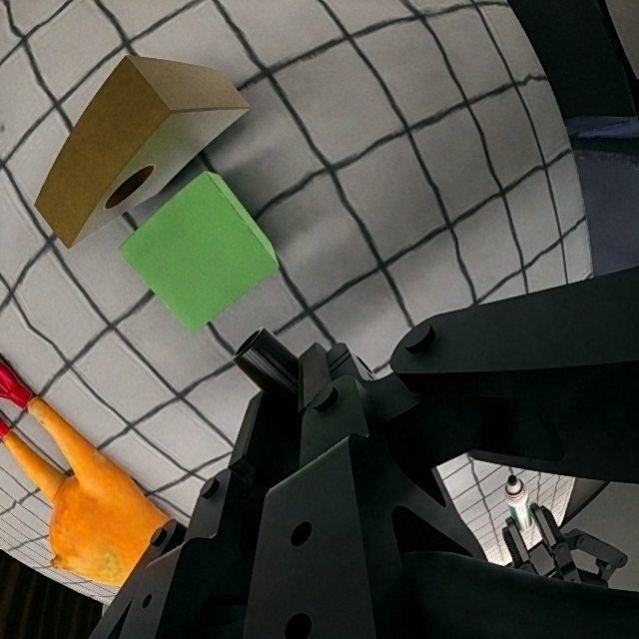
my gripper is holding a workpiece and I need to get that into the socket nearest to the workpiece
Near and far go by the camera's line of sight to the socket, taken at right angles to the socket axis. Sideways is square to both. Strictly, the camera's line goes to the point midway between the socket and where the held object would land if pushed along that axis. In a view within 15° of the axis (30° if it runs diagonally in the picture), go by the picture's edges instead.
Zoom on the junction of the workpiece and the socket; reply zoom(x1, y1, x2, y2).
zoom(10, 120, 370, 480)
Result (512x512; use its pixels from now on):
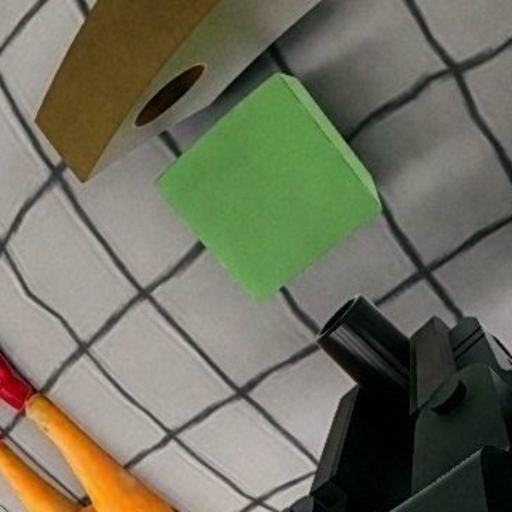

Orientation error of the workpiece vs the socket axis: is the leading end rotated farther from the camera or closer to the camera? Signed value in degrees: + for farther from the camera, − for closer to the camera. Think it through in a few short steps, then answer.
If it were straight, the workpiece would be seen about 111° from end-on
It's seen about 97° from end-on
Its back end leans 111 - 97 = 14° closer to the camera, so its leading end points farther from the camera
So: 14

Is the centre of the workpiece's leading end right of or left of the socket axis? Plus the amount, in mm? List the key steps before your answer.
Leading end at (336, 316), socket at (169, 95)
Gap along the axis ≈ 54.4 mm
Pushed straight in, it lands at (150, 105)
Its miss has a component of 21.0 px left
Scale that way ≈ 5.49 px/mm
Offset = 21.0 / 5.49 = 3.8 mm
So: Left, 3.8 mm
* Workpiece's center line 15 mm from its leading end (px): (389, 366)
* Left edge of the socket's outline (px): (136, 126)
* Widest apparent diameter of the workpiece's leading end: 68 px
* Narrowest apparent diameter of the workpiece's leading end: 8 px
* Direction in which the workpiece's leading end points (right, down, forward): [-0.67, -0.70, -0.23]
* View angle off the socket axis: 77°
